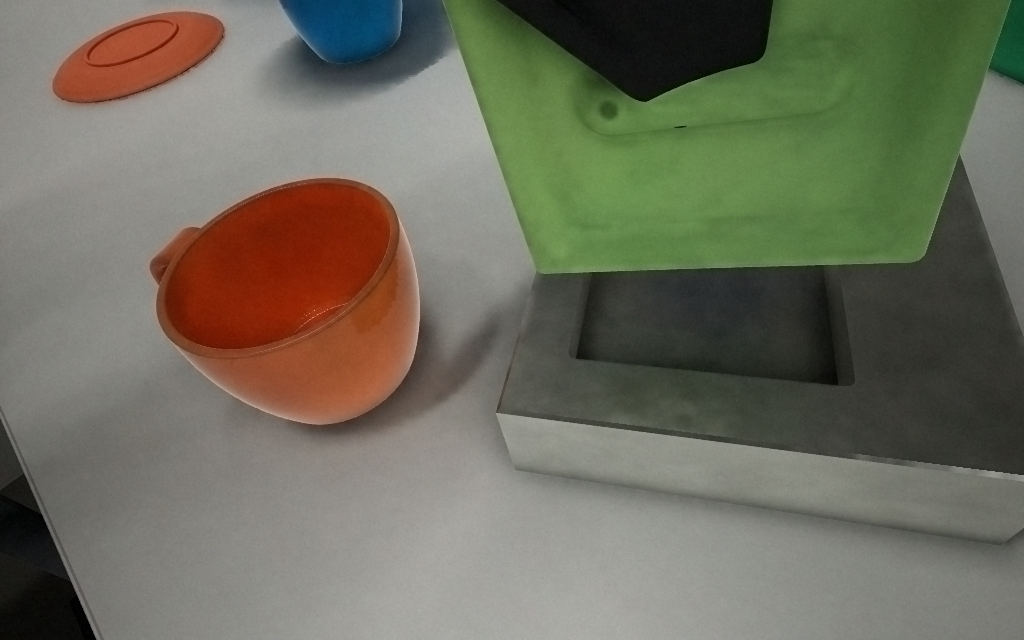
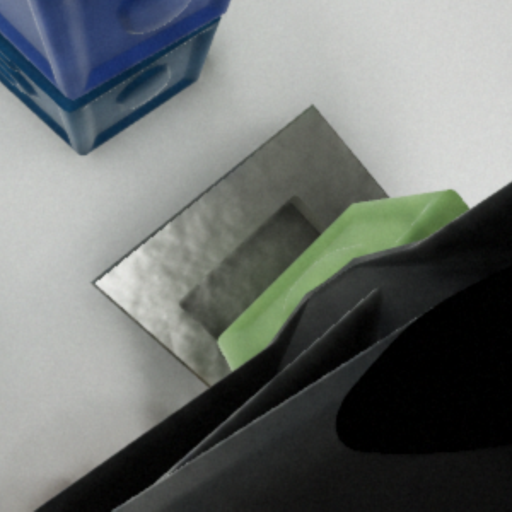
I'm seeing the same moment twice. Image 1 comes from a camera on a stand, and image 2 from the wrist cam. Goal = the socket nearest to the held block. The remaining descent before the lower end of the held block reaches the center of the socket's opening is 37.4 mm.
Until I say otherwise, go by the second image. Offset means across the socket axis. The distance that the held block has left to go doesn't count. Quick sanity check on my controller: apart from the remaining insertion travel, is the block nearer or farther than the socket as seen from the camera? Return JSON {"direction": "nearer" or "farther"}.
{"direction": "farther"}

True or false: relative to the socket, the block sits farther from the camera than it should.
True

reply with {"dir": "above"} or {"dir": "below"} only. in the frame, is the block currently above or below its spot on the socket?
{"dir": "below"}

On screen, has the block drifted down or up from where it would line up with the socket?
Down

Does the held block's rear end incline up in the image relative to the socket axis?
No

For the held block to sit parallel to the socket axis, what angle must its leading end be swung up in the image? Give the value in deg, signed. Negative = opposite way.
-6.2

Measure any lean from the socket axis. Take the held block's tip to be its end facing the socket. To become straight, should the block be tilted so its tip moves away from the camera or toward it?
It should be tilted so its tip moves toward the camera.

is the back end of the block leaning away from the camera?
no
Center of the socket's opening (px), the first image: (706, 272)
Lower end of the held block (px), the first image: (710, 160)
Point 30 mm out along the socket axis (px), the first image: (720, 164)
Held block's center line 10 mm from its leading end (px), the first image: (709, 109)
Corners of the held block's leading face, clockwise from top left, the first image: (580, 93), (869, 54), (923, 268), (532, 279)
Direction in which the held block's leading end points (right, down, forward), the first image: [0.27, 0.62, 0.74]
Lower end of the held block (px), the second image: (350, 326)
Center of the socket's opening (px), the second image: (294, 297)
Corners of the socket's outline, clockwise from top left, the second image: (176, 303), (296, 192), (385, 292), (291, 410)
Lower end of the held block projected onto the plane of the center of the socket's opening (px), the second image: (306, 317)
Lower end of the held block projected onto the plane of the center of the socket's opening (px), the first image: (694, 300)
